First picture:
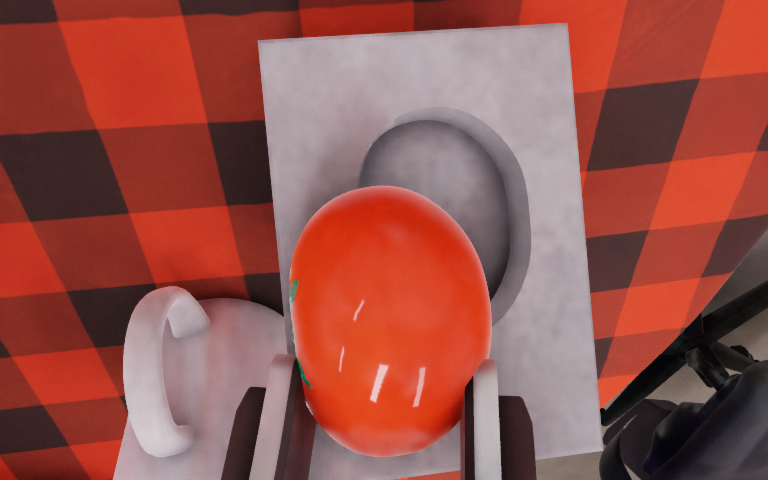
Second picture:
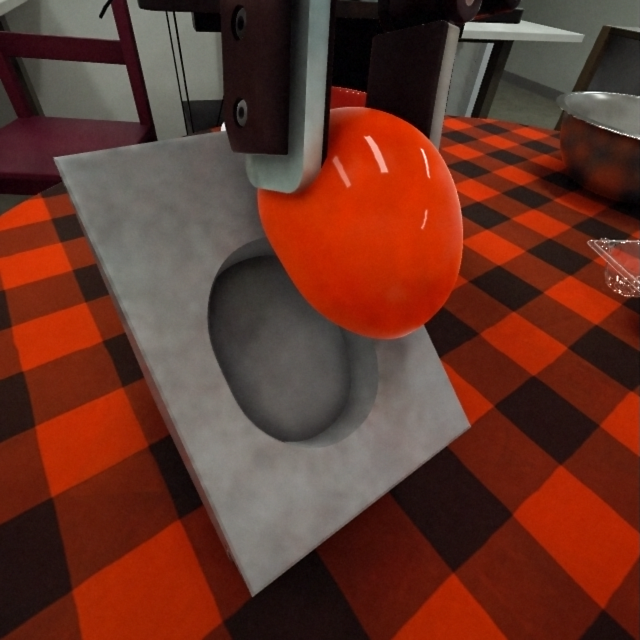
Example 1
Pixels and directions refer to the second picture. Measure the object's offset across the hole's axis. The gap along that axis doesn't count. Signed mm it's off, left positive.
-8 mm

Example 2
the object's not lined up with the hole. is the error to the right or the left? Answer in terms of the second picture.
to the right

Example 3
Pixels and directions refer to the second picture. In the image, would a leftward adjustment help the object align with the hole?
Yes

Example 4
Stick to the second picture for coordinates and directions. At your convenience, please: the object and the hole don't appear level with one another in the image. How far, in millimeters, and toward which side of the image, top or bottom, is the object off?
Toward the top, 26 mm

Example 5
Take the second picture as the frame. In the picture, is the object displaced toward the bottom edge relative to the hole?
No

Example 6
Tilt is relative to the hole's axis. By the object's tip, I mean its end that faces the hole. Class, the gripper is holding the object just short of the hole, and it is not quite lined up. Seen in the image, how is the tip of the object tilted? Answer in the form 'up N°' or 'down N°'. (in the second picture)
down 8.6°

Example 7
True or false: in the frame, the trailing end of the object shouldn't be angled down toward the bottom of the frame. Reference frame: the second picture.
False

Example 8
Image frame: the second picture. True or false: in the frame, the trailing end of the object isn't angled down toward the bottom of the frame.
True
